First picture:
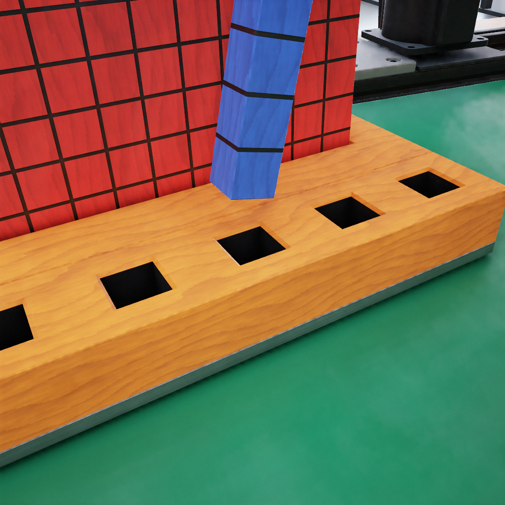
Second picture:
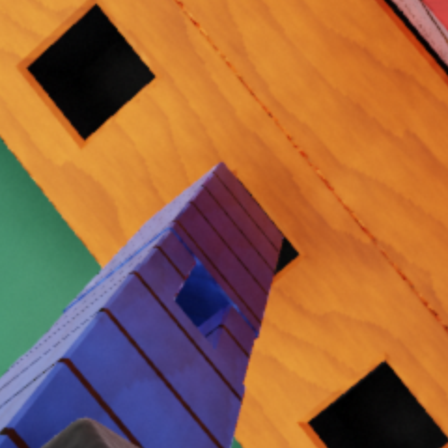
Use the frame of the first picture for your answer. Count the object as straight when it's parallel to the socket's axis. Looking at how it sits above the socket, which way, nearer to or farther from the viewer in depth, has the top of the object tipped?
Away from the viewer
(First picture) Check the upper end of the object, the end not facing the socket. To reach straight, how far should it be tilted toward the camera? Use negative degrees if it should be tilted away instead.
8°
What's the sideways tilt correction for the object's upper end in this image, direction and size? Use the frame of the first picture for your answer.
Left, 11°
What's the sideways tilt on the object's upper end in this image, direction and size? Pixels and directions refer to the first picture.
Right, 11°
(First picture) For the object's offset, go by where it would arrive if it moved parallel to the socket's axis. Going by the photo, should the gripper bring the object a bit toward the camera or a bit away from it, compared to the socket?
A bit toward the camera, 2.7 mm.
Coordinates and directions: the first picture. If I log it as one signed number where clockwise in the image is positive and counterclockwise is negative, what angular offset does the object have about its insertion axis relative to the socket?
2°
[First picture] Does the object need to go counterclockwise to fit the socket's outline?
Yes
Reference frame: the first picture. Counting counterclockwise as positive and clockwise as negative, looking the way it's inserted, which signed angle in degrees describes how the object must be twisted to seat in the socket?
2°
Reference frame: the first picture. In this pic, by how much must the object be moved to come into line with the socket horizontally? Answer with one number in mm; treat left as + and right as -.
-2.2 mm
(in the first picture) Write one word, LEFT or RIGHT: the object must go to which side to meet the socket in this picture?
RIGHT
